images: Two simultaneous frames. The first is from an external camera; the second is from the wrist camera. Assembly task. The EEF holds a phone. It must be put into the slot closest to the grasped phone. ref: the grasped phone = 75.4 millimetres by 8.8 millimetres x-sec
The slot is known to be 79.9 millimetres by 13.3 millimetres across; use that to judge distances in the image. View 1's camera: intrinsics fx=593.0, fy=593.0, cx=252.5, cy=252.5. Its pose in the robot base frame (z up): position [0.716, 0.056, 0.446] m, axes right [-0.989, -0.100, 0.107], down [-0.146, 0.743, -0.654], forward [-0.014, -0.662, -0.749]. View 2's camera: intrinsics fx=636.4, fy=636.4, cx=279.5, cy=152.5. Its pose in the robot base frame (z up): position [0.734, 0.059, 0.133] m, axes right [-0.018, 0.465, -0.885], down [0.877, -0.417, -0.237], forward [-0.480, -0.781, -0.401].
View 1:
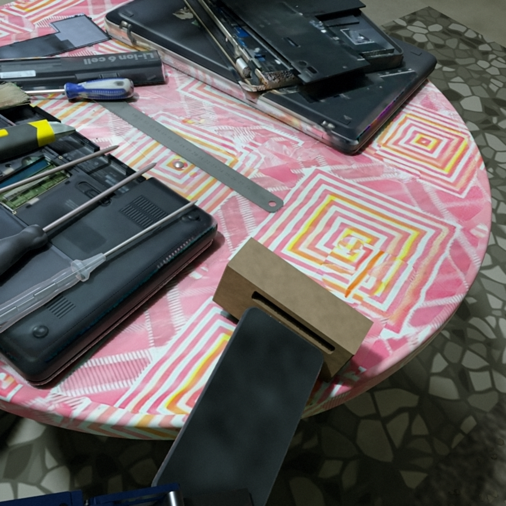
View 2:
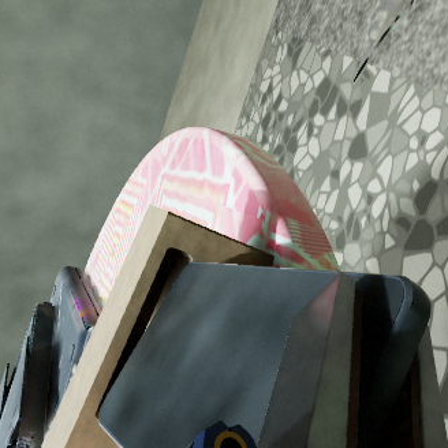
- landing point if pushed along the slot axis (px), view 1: (292, 322)
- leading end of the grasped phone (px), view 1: (287, 329)
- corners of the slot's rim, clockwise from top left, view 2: (168, 245), (194, 255), (121, 426), (93, 418)
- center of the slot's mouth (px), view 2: (145, 334)
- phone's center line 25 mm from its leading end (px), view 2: (167, 347)
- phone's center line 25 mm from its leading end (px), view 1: (275, 354)
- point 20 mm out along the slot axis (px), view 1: (280, 339)
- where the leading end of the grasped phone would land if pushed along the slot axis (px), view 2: (145, 334)
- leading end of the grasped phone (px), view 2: (149, 339)

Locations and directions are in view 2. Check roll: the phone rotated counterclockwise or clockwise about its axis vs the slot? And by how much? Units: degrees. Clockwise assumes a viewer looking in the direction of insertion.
11° clockwise
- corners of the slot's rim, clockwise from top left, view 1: (254, 289), (336, 348), (330, 355), (250, 298)
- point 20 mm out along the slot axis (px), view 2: (155, 347)
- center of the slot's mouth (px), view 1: (292, 322)

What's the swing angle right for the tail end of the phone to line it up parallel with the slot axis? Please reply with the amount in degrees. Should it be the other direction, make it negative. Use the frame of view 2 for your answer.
-4

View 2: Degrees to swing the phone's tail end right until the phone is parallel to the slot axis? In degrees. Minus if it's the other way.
-4

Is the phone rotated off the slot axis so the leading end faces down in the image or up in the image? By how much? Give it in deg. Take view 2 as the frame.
8° down

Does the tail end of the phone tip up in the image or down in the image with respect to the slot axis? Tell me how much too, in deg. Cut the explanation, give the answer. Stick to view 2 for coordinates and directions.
8° up
